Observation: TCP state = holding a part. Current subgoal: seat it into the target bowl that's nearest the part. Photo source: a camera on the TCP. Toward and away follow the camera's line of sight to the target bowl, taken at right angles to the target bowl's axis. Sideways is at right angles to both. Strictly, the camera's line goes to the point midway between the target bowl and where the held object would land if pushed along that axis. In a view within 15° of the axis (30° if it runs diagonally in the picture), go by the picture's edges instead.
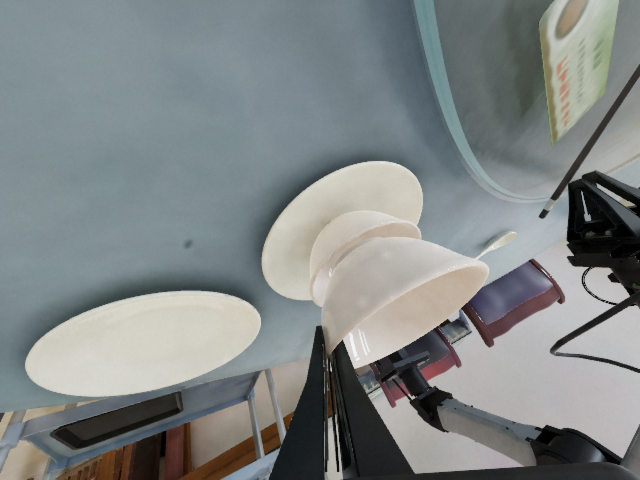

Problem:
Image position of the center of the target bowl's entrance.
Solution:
(368, 271)
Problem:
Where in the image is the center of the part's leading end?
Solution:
(362, 261)
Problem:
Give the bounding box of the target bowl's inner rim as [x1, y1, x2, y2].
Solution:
[313, 223, 418, 307]
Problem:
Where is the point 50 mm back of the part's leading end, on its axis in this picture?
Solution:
(402, 319)
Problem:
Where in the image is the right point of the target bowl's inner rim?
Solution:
(418, 236)
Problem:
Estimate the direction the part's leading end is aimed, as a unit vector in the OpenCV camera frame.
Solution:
[-0.38, -0.66, 0.65]
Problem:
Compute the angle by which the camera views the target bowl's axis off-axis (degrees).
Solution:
63 degrees
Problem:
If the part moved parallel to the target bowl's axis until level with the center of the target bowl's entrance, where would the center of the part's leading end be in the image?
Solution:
(358, 257)
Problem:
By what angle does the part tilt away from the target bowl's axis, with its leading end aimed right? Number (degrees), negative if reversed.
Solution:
+1
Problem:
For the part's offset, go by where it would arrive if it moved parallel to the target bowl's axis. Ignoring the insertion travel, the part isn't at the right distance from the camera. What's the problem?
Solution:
It's too close to the camera.
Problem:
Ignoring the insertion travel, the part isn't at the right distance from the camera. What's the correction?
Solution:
Move it farther from the camera.
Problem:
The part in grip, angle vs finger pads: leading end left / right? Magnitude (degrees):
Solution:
Left, 19 degrees
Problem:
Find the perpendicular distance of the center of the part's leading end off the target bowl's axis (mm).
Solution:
29 mm
